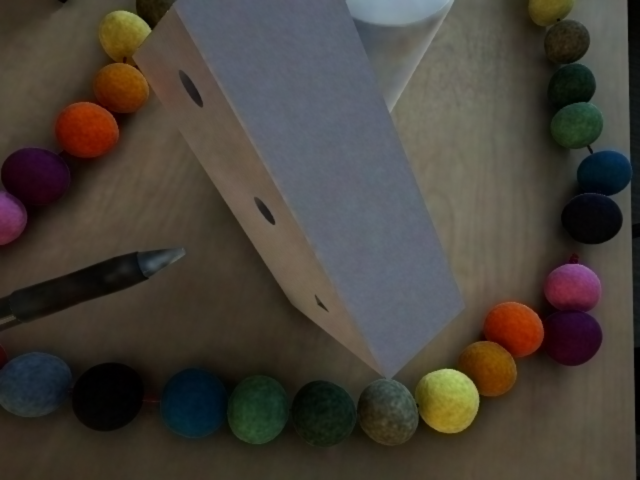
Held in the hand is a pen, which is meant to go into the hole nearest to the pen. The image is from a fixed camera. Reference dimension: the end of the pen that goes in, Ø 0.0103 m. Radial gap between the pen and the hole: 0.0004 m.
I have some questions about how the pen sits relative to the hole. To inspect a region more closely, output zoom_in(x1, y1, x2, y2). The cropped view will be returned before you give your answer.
zoom_in(30, 90, 280, 340)
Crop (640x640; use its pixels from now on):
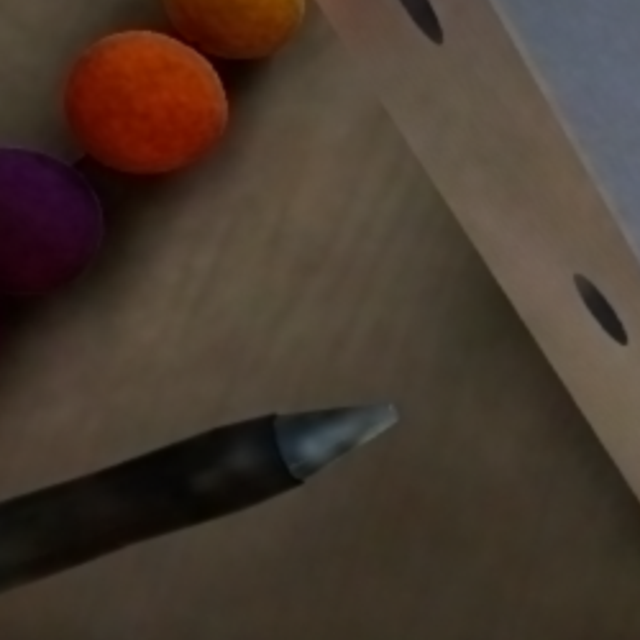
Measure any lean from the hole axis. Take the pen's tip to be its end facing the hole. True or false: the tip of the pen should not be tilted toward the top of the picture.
False
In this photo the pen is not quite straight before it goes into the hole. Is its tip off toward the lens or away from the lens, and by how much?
Toward the lens, 14°
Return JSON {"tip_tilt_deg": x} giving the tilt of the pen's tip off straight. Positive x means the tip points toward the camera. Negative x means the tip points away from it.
{"tip_tilt_deg": 14}
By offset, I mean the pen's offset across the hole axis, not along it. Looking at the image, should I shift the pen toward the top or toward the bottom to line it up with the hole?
Shift it toward the bottom of the image.
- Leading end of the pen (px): (395, 411)
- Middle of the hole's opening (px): (600, 309)
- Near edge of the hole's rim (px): (609, 304)
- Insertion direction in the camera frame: [0.76, -0.58, 0.29]
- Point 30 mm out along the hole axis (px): (400, 452)
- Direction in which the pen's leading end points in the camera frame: [0.94, -0.34, 0.09]
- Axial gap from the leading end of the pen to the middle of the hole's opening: 27.6 mm
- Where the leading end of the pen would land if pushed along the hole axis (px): (579, 282)
